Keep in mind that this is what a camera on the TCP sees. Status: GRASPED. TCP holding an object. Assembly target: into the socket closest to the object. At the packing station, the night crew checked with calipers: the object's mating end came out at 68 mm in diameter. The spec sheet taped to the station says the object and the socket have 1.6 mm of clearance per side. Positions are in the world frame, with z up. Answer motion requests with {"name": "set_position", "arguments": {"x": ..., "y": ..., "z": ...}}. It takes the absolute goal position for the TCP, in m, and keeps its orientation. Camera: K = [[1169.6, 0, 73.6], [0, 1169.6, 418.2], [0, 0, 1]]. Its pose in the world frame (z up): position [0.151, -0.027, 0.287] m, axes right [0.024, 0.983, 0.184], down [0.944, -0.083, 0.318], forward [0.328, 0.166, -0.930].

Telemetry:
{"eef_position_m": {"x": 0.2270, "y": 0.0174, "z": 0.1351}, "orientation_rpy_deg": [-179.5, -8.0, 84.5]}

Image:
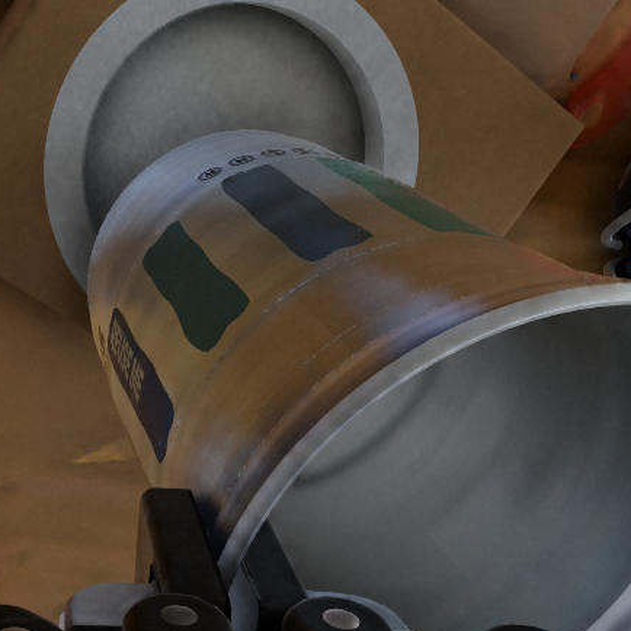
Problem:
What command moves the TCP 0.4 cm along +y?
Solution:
{"name": "set_position", "arguments": {"x": 0.2270, "y": 0.0214, "z": 0.1351}}

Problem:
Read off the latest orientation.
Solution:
[-179.5, -8.0, 84.5]
